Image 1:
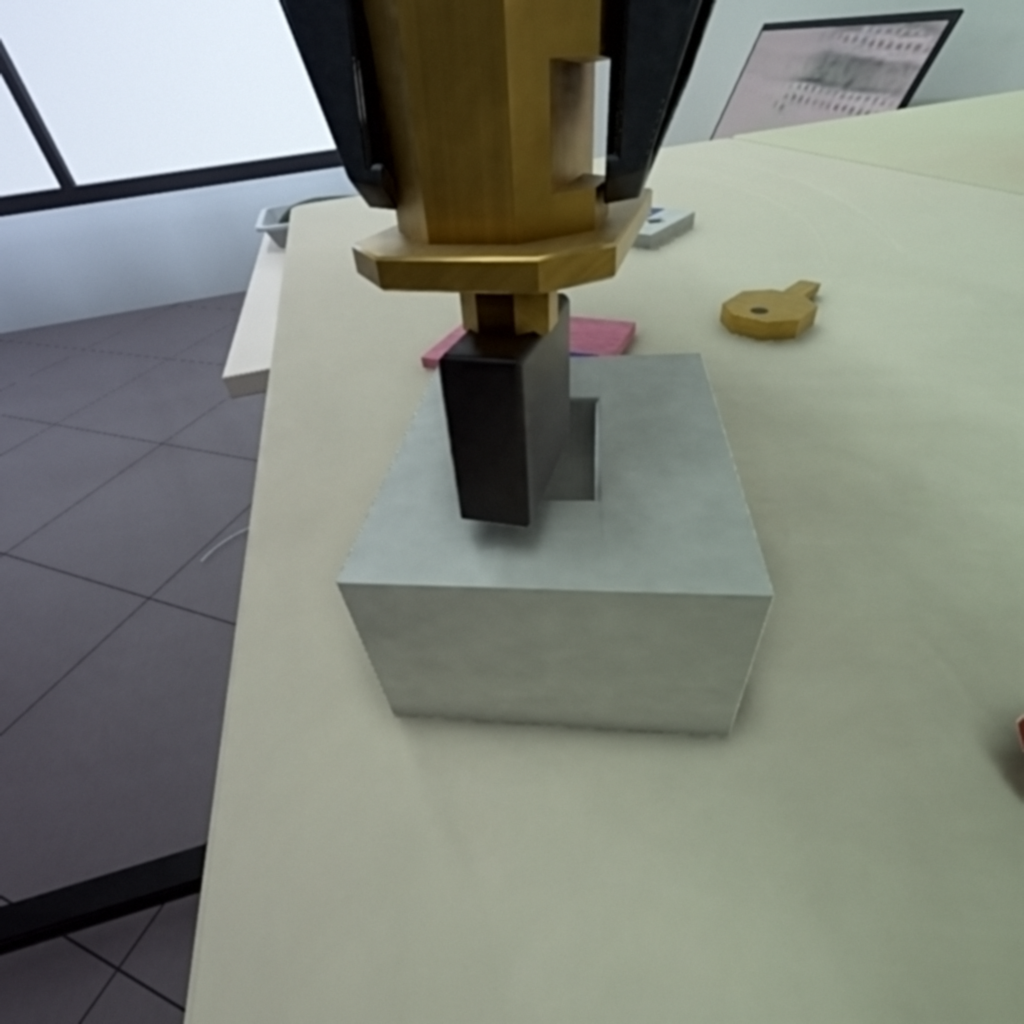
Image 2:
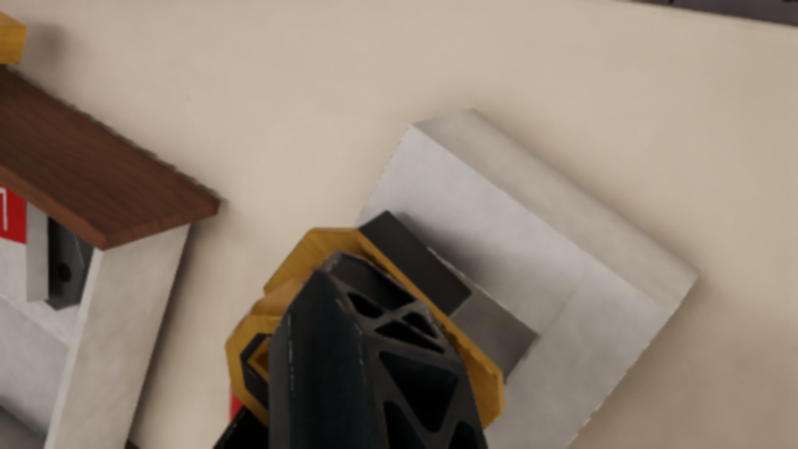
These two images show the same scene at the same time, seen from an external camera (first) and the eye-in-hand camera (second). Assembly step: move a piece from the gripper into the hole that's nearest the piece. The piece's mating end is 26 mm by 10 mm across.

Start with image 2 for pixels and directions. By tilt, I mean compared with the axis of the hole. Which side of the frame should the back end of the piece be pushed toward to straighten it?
Left
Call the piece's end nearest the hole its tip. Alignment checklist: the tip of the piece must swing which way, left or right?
right
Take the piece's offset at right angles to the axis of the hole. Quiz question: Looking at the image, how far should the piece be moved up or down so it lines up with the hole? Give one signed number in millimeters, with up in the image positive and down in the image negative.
-11.3 mm
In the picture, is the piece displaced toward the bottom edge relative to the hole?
No
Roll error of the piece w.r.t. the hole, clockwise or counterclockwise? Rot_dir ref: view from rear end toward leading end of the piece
Clockwise
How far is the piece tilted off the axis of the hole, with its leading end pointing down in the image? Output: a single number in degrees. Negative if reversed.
-3
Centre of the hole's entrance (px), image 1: (557, 442)
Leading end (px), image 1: (519, 475)
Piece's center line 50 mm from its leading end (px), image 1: (493, 35)
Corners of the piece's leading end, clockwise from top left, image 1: (512, 431), (570, 436), (529, 533), (456, 523)
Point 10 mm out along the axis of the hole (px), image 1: (554, 390)
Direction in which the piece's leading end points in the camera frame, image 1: [0.06, 0.80, 0.59]
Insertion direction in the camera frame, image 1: [0.09, 0.76, 0.65]
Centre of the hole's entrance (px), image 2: (467, 316)
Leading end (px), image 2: (417, 264)
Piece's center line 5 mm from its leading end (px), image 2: (408, 271)
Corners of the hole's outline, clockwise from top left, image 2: (428, 249), (540, 335), (506, 383), (399, 298)
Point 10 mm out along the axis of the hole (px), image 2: (448, 330)
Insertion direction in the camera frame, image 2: [0.46, -0.21, 0.86]
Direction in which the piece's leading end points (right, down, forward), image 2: [0.41, -0.27, 0.87]
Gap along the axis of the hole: 3.9 mm
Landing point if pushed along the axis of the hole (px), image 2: (425, 259)
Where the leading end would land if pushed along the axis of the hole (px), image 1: (521, 496)
